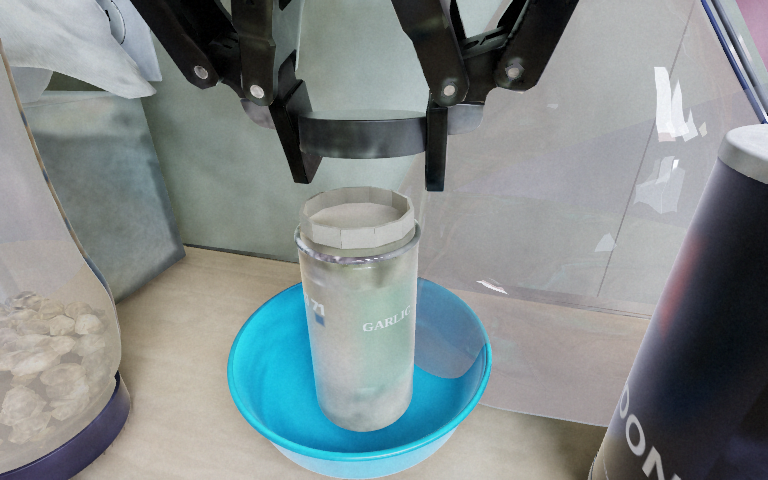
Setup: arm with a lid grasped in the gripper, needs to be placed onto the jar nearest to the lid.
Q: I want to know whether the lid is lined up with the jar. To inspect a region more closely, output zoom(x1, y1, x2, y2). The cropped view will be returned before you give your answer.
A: zoom(260, 80, 470, 290)
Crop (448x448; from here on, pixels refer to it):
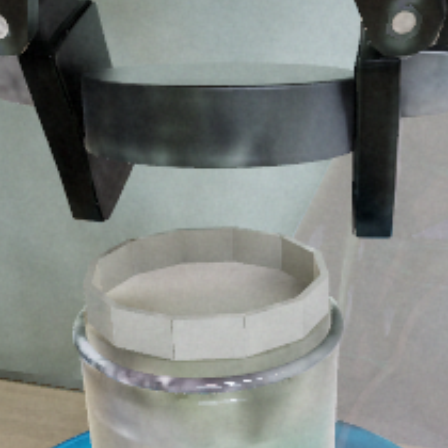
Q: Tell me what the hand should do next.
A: Swing the lid's top 4° towards the camera, pivoting on its leading end. Shift the lid 3.9 mm left and 13.7 mm towards the camera. Then guide it straight on.
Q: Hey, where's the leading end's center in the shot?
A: (223,142)
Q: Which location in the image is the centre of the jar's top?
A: (207,267)
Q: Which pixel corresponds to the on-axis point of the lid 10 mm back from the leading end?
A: (222,86)
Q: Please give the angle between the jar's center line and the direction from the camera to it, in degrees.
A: 68°
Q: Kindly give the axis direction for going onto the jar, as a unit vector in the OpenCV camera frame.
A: [0.01, 0.89, 0.46]
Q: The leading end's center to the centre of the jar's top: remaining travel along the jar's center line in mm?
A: 18.9 mm
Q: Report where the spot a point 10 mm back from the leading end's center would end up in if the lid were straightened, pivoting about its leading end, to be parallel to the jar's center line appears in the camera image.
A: (221,86)
